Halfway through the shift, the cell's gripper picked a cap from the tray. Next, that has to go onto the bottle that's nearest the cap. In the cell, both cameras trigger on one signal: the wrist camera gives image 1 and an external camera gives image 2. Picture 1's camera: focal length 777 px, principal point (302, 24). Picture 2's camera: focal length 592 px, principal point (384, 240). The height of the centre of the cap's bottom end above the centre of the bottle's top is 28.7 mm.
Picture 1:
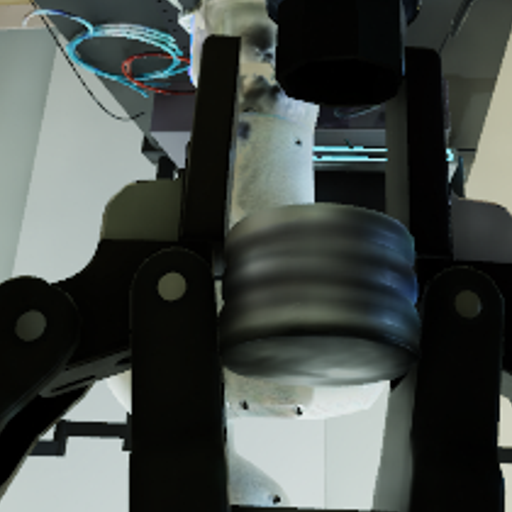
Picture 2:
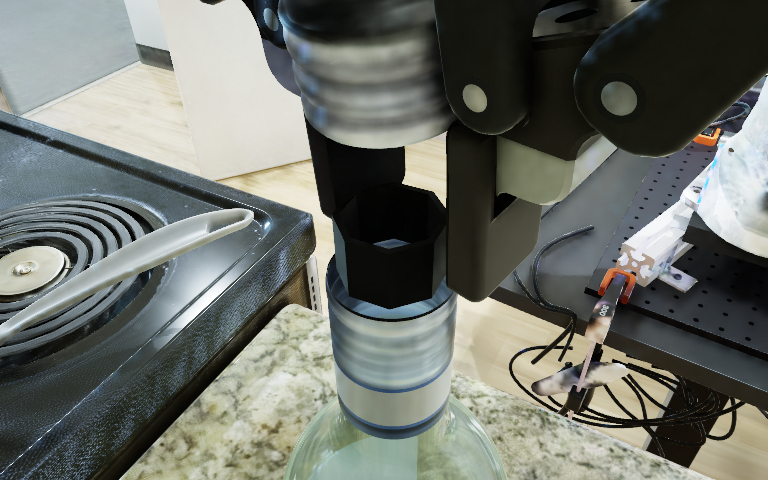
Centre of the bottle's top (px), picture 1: (341, 83)
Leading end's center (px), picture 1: (319, 241)
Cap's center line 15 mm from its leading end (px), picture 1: (318, 340)
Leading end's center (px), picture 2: (392, 94)
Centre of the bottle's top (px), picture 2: (391, 214)
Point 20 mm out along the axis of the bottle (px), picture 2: (390, 126)
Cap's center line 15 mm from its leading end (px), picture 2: (379, 7)
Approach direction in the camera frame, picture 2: [0.02, 0.78, 0.63]
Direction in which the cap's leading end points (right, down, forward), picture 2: [0.13, 0.69, 0.72]
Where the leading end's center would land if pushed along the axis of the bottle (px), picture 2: (393, 231)
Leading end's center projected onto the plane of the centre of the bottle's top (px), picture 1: (322, 74)
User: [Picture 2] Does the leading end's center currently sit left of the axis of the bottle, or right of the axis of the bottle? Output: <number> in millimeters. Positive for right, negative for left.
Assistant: 0
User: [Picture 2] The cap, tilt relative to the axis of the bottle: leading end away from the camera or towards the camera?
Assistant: Away
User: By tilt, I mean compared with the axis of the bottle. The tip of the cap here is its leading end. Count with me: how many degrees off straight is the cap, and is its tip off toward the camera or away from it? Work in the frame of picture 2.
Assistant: 7 degrees, away from the camera.
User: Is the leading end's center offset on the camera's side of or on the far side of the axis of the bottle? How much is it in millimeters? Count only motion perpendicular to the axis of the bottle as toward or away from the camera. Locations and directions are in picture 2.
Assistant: Camera's side, 5 mm
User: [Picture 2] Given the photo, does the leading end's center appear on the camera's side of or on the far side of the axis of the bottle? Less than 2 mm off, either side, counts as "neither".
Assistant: Camera's side
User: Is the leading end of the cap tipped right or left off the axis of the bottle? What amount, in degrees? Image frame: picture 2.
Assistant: Right, 6°
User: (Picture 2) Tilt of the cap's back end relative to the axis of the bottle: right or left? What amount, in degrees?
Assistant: Left, 6°
